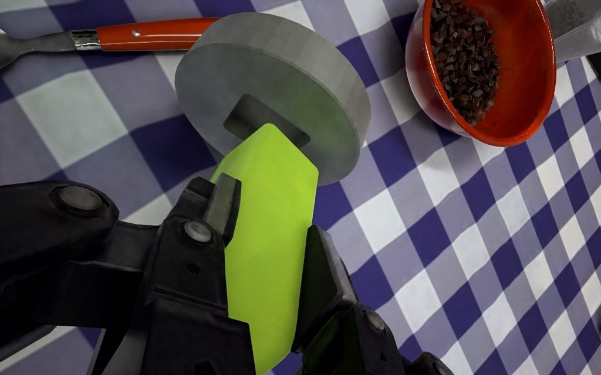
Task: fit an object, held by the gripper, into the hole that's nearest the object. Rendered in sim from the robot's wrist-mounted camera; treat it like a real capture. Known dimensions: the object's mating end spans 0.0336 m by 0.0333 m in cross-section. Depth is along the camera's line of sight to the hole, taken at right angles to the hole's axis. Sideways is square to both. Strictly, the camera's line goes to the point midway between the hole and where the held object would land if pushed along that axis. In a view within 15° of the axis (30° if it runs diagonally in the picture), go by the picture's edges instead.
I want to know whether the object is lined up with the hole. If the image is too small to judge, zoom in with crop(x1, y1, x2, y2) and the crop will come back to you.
crop(70, 0, 400, 330)
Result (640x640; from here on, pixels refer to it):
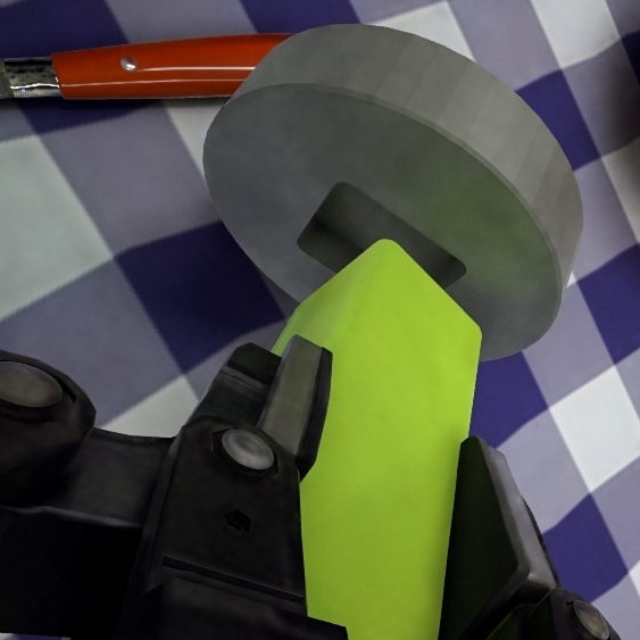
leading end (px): [390, 317]
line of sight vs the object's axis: 37°
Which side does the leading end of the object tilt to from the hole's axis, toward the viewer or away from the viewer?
away
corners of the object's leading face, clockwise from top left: [296, 306], [388, 230], [485, 329], [391, 389]
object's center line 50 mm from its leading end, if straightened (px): [293, 514]
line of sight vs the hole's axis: 57°
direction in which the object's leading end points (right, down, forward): [0.13, -0.62, 0.77]
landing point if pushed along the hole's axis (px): [409, 277]
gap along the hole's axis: 12.6 mm
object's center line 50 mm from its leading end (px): [332, 480]
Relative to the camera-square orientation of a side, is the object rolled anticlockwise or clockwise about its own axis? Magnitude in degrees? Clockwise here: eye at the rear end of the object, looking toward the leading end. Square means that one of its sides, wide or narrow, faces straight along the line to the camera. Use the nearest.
clockwise, 29°
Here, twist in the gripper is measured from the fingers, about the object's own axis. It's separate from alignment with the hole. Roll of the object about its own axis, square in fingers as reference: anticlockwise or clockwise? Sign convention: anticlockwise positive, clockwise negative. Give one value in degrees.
-13
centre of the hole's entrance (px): [377, 256]
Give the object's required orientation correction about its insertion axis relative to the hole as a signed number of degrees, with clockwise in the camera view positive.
-11°
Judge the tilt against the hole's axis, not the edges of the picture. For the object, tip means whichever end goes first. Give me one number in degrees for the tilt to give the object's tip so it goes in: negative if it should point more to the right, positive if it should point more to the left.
-3°
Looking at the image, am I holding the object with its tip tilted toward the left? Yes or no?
Yes
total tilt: 25°
